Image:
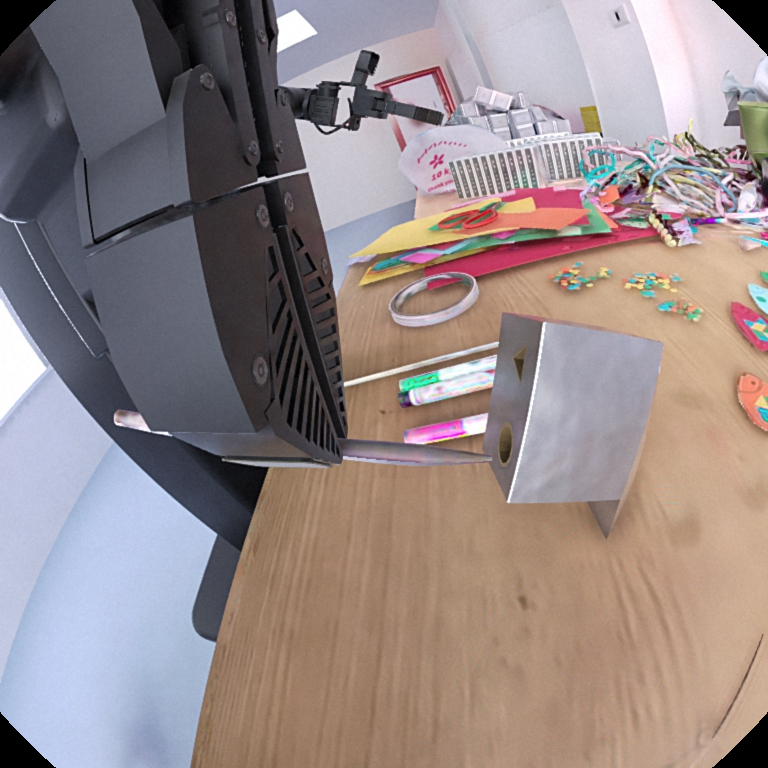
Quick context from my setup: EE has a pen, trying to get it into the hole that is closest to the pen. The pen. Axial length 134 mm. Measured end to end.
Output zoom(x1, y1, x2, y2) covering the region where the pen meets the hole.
zoom(380, 380, 540, 540)
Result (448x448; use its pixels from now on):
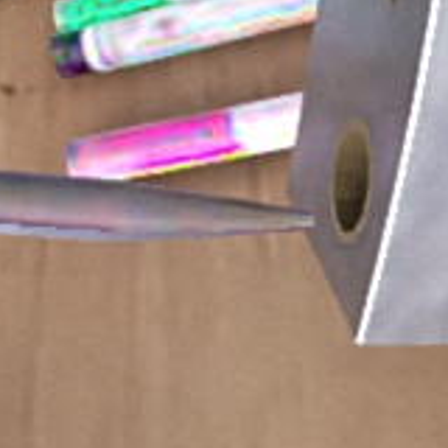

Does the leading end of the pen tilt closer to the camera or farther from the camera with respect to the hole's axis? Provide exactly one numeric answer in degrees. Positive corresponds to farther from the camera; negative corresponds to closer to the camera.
0

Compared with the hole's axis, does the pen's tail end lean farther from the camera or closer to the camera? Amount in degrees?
0°

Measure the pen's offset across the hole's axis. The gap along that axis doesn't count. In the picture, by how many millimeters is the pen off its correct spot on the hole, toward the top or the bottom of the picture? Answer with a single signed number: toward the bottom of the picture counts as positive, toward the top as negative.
+4.7 mm

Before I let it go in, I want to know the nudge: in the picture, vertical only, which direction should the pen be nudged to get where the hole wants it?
Up

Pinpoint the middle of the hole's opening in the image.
(350, 179)

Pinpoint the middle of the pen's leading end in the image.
(311, 220)

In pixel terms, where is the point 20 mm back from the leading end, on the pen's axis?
(132, 210)

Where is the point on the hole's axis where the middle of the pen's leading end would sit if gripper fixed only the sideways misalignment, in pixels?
(315, 178)

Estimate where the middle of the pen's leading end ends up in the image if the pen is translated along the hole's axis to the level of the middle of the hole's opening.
(346, 221)

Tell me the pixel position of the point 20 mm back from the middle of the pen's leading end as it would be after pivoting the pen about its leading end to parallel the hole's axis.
(132, 211)
